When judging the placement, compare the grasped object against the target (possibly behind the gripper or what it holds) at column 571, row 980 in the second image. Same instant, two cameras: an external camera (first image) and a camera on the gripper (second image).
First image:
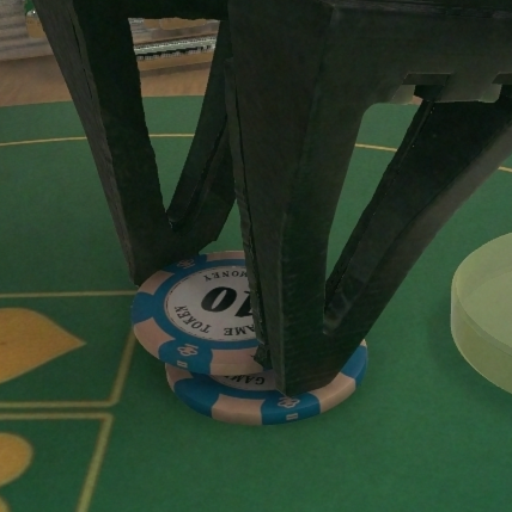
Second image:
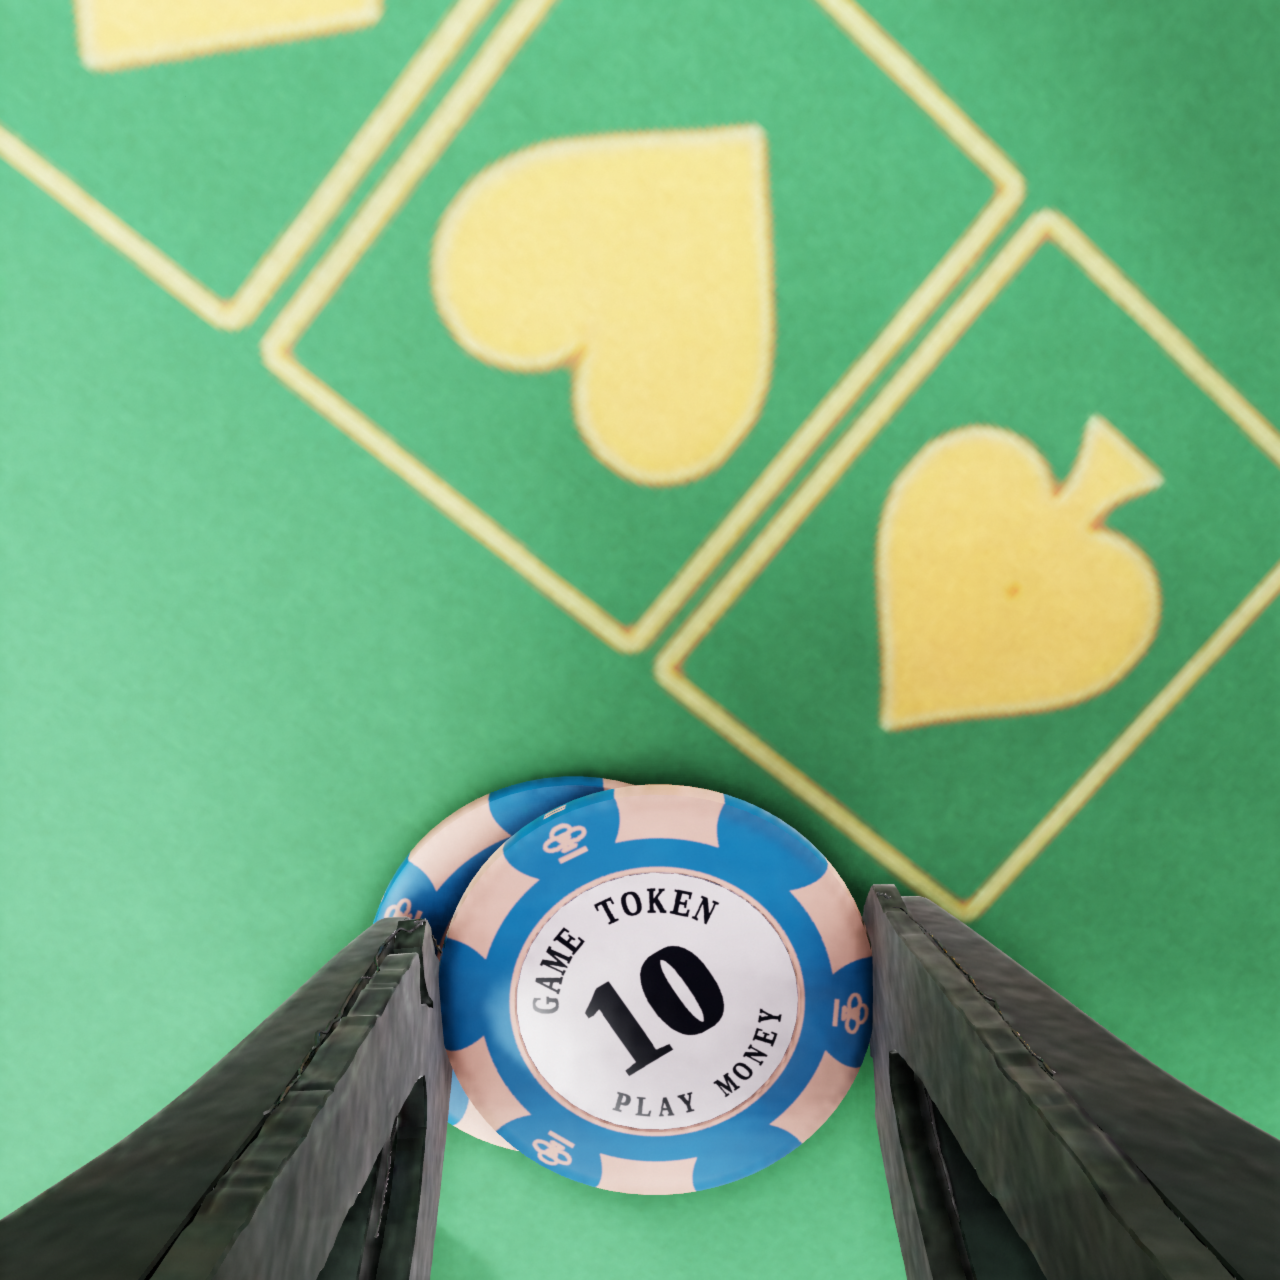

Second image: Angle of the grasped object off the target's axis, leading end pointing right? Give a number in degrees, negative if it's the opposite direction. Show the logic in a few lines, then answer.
Leading end at (656, 985)
10 mm back along its center line: (659, 1049)
If it were straight, that would be at (667, 1049)
The difference has a component of 8.0 px left
At about 12.03 px/mm, that's 8.0 / 12.03 = 0.7 mm
Its back end leans asin(0.7 / 10) = 4° that way, so its leading end points right
Answer: 4
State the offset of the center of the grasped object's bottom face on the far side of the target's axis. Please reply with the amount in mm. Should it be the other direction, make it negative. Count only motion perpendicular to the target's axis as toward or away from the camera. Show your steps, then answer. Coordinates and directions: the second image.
The second image: leading end at (656, 985), target at (571, 980)
The first image: leading end at (231, 314), target at (265, 349)
Let g be the gap along the axis, d the offset away from the second image's camera, and s the offset to the right in the second image
s ≈ 8.0 mm
In the second image it looks 0.8 mm out along the axis: 0.5 g + 0.86 d - 0.07 s = 0.8
In the first image it looks 7.3 mm out along the axis: 0.83 g + 0.35 d + 0.43 s = 7.3
Solving: g = 5.3 mm, d = -1.5 mm
Answer: -1.5
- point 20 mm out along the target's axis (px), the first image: (259, 260)
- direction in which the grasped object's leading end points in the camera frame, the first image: [0.04, 0.86, 0.50]
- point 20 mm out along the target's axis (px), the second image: (573, 1114)
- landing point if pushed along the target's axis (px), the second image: (651, 957)
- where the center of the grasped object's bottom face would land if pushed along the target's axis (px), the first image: (233, 337)
